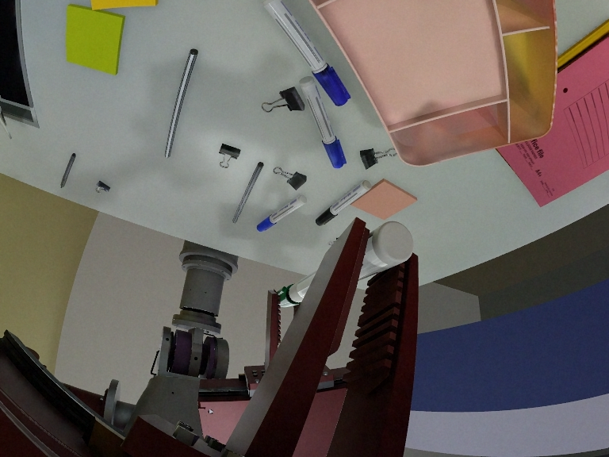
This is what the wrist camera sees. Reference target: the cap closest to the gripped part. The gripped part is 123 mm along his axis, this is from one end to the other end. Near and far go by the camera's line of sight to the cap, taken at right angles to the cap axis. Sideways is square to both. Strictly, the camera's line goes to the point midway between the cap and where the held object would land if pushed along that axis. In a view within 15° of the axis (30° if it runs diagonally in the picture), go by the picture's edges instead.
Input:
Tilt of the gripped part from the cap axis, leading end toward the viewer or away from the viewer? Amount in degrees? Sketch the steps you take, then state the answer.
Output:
If it were straight, the gripped part would be seen about 17° from end-on
It's seen about 16° from end-on
Its tail end leans 17 - 16 = 1° toward the viewer, so its leading end points away from the viewer
=> Away, 1°
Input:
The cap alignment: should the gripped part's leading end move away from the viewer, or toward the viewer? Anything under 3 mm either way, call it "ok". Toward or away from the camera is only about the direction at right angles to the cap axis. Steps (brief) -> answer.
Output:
Leading end at x=297, y=293, cap at x=295, y=294
Gap along the axis ≈ 13.2 mm
Pushed straight in, it lands at x=293, y=295
Its miss has a component of 2.6 px toward the viewer
Scale that way ≈ 1.28 px/mm
Offset = 2.6 / 1.28 = 2.0 mm
=> ok
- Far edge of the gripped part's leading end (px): x=305, y=288
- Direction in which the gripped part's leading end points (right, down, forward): [-0.27, 0.34, 0.90]
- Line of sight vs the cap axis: 16°
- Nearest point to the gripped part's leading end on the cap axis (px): x=300, y=291
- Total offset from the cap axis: 2.0 mm
